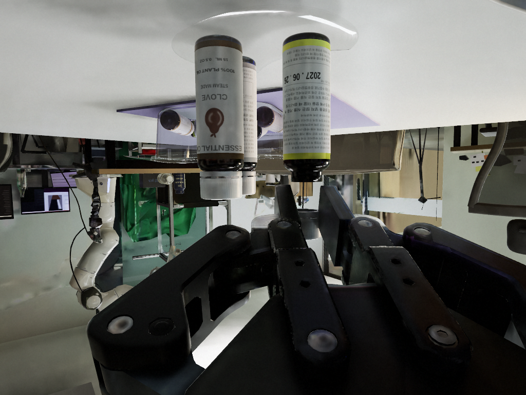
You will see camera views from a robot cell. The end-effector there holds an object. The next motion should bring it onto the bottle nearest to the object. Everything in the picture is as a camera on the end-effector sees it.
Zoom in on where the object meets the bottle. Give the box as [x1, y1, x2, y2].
[250, 160, 350, 260]
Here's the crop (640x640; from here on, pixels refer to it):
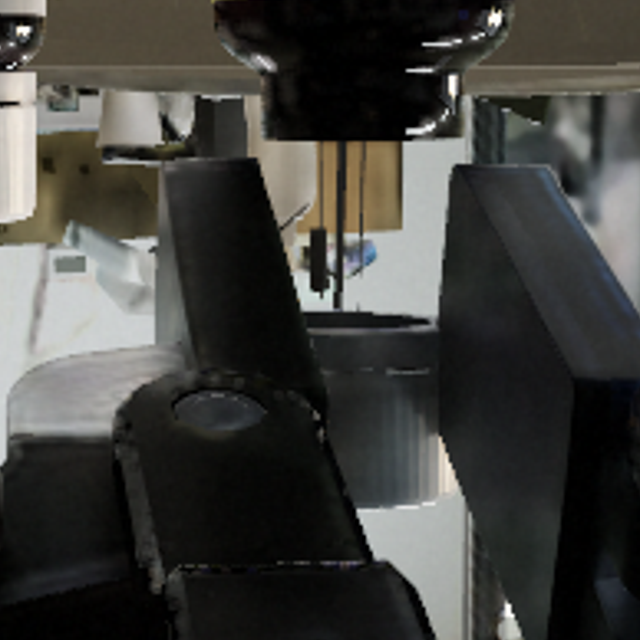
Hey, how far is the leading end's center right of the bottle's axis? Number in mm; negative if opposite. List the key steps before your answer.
Leading end at (328, 320), bottle at (362, 138)
Gap along the axis ≈ 14.6 mm
Pushed straight on, it lands at (327, 138)
Its miss has a component of 34.5 px left
Scale that way ≈ 12.68 px/mm
Offset = 34.5 / 12.68 = 2.7 mm
Answer: -2.7
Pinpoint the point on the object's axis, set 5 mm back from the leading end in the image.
(327, 381)
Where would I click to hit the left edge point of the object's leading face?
(194, 318)
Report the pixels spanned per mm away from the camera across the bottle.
0.4
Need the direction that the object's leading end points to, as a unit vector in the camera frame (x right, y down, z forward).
[0.01, -1.00, -0.05]
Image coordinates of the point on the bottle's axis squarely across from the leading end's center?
(362, 320)
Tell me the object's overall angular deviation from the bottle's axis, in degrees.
2
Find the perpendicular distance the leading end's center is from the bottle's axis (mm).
2.7
